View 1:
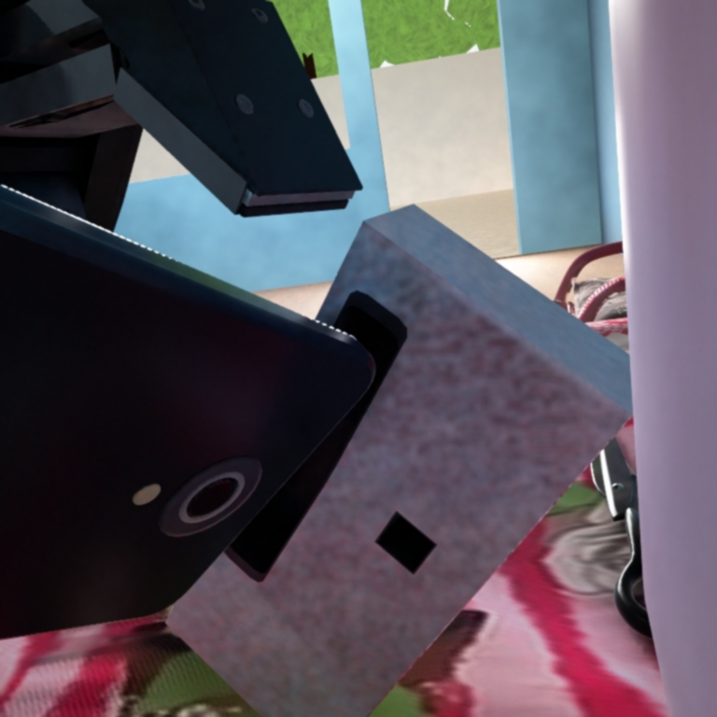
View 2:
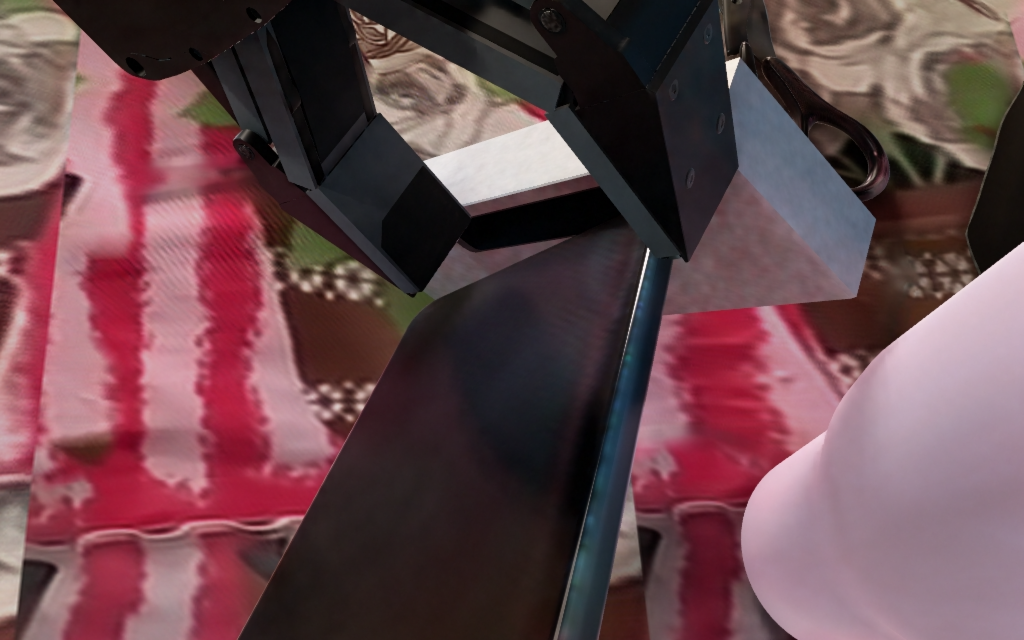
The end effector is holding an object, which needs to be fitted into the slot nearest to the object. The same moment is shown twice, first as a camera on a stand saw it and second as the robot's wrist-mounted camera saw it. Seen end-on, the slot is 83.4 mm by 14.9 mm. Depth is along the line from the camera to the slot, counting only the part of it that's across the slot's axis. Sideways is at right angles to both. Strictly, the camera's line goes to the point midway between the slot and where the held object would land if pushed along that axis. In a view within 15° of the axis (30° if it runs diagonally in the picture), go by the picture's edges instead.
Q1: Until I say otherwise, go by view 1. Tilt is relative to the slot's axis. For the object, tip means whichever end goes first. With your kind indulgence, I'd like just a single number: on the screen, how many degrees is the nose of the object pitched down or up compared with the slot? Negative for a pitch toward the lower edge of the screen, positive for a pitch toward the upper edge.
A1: -23°
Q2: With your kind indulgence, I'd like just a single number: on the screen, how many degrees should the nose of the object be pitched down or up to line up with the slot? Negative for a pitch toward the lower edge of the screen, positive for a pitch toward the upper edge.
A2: +23°
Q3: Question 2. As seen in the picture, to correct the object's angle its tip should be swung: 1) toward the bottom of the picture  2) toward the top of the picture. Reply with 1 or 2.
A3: 2
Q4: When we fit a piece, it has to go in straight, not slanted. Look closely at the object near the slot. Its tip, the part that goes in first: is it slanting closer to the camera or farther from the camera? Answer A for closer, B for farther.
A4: B
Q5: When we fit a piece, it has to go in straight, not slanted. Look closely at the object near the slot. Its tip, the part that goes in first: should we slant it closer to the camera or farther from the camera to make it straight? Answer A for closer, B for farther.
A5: A
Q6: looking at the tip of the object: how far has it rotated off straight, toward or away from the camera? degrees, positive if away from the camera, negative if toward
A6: +19°
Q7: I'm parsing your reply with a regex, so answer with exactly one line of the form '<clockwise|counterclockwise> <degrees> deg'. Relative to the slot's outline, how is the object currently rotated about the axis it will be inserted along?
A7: clockwise 3 deg
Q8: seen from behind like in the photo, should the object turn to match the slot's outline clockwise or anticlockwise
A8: anticlockwise
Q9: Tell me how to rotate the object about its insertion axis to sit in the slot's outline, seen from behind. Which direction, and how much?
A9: Counterclockwise, 3 degrees
